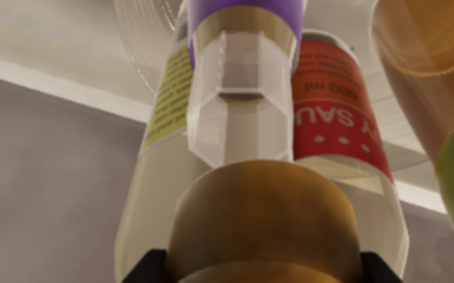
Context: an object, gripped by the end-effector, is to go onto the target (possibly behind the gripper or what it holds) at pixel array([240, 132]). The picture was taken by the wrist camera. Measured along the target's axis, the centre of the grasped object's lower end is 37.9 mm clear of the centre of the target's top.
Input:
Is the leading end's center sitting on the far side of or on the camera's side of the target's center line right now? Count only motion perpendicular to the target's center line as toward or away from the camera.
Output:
camera's side

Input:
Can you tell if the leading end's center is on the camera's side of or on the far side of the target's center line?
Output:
camera's side

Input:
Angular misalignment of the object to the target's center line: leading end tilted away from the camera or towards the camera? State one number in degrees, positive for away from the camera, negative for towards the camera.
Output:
-5

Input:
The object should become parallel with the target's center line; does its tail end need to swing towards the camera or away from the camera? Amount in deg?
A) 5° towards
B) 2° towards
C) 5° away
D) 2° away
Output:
A

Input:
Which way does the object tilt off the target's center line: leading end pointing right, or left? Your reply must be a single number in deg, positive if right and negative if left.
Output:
+1

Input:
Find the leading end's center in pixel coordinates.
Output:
(264, 222)

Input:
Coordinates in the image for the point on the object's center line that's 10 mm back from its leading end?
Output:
(263, 270)

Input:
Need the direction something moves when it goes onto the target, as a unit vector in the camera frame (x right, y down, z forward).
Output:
[0.02, -0.43, 0.90]

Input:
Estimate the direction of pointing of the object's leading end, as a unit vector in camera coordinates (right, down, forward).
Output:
[0.04, -0.51, 0.86]

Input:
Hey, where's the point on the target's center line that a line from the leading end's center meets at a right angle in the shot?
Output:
(234, 253)

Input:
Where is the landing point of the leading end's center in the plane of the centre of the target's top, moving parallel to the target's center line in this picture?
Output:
(263, 105)
